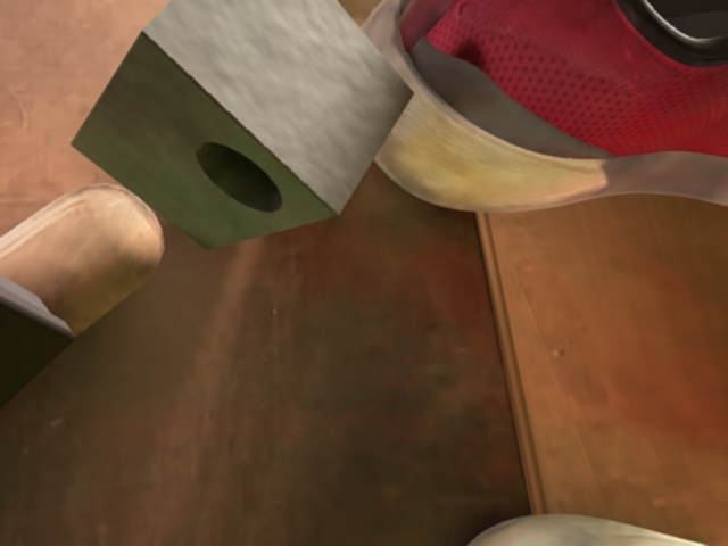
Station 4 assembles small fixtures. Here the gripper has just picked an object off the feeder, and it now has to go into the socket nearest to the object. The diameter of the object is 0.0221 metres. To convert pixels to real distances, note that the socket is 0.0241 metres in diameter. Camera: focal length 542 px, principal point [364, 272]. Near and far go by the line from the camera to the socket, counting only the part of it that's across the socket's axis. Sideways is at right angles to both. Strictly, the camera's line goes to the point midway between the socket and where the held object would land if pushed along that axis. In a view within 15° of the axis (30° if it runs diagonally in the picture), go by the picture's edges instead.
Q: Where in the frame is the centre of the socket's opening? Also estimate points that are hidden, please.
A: [239, 179]

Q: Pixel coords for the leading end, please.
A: [146, 209]

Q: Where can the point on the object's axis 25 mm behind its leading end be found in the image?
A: [38, 289]

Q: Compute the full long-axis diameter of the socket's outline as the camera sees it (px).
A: 103 px

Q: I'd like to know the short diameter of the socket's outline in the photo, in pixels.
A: 41 px

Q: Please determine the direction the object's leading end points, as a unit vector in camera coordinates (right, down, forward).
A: [0.68, -0.65, 0.35]

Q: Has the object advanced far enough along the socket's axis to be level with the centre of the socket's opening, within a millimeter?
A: no

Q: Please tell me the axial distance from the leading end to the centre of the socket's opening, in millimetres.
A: 22.6 mm

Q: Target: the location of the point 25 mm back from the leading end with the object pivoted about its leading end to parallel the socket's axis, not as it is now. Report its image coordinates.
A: [64, 309]

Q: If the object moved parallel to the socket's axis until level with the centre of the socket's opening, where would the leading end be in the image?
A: [208, 132]

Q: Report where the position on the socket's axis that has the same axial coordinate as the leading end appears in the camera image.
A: [185, 252]

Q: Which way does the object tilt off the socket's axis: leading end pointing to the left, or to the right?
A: right

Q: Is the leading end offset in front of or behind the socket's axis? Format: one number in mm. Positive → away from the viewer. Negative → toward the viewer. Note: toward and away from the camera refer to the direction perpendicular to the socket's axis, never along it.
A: -10.0

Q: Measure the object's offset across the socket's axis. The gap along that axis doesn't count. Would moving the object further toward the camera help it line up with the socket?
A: No
